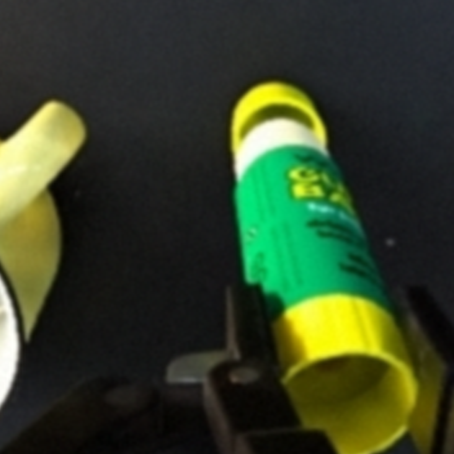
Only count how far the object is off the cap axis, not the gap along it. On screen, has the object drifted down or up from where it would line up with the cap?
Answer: Up
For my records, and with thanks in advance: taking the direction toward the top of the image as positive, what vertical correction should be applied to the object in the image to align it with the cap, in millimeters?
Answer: -2.7 mm
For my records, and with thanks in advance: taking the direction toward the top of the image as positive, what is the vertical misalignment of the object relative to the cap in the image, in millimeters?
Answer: +2.7 mm
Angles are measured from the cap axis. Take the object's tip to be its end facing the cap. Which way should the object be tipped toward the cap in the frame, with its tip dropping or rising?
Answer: dropping
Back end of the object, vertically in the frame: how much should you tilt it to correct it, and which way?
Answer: 10°, up
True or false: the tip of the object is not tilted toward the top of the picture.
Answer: False
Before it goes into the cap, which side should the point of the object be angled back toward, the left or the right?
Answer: It should be angled back toward the right.
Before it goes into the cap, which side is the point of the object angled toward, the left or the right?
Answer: It's angled toward the left.
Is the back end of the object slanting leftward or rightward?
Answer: It slants rightward.
